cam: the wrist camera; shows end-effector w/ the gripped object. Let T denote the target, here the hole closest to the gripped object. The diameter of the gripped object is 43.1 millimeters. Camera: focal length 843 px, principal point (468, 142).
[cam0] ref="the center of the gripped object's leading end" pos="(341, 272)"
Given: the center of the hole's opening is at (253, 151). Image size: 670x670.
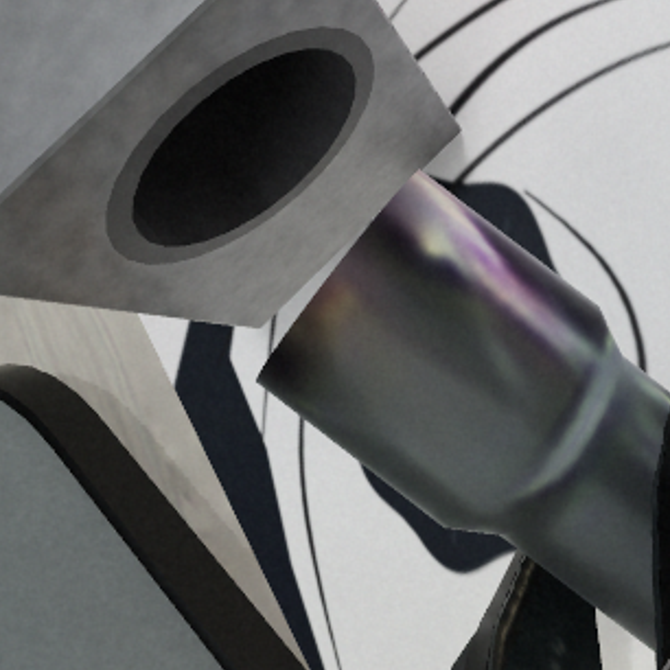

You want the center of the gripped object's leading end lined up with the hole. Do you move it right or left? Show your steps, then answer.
Leading end at (341, 272), hole at (253, 151)
Gap along the axis ≈ 27.8 mm
Pushed straight in, it lands at (241, 160)
Its miss has a component of 14.6 px left
Scale that way ≈ 5.77 px/mm
Offset = 14.6 / 5.77 = 2.5 mm
Final answer: right

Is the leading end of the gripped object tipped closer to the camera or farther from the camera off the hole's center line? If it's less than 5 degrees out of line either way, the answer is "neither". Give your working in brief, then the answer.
If it were straight, the gripped object would be seen about 72° from end-on
It's seen about 87° from end-on
Its rear end leans 87 - 72 = 15° farther from the camera, so its leading end points closer to the camera
Final answer: closer

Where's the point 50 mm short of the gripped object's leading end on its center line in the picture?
(581, 457)

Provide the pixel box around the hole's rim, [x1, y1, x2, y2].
[132, 49, 355, 246]

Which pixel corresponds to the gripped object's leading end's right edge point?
(420, 171)

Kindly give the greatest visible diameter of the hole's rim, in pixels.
269 px

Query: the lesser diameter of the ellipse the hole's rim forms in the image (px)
126 px

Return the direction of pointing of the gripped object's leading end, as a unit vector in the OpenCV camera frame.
[-0.80, -0.60, 0.03]

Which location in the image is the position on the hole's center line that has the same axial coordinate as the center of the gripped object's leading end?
(353, 262)

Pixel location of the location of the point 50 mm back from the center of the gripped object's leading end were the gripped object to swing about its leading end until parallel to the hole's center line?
(555, 513)
